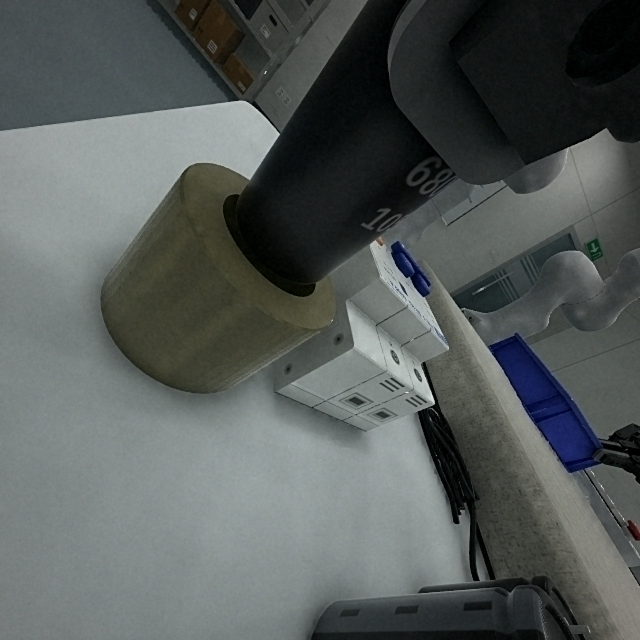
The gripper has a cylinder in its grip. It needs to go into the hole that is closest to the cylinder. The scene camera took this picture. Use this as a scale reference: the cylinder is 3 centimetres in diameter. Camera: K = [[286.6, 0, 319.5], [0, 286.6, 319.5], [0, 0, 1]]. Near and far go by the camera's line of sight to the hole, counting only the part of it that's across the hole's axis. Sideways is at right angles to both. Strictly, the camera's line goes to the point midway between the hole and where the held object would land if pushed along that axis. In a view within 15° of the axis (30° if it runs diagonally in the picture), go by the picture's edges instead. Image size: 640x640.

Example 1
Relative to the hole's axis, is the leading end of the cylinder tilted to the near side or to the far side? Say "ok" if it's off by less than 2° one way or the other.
far side
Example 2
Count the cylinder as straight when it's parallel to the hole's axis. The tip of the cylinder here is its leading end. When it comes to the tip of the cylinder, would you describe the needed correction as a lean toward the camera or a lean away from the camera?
Toward
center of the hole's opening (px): (275, 245)
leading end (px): (286, 236)
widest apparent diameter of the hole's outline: 128 px
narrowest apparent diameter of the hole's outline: 51 px
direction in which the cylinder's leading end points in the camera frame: [-0.63, 0.38, 0.68]
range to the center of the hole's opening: 8.3 cm
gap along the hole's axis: 4.3 mm
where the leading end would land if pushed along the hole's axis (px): (275, 246)
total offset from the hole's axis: 0.2 mm
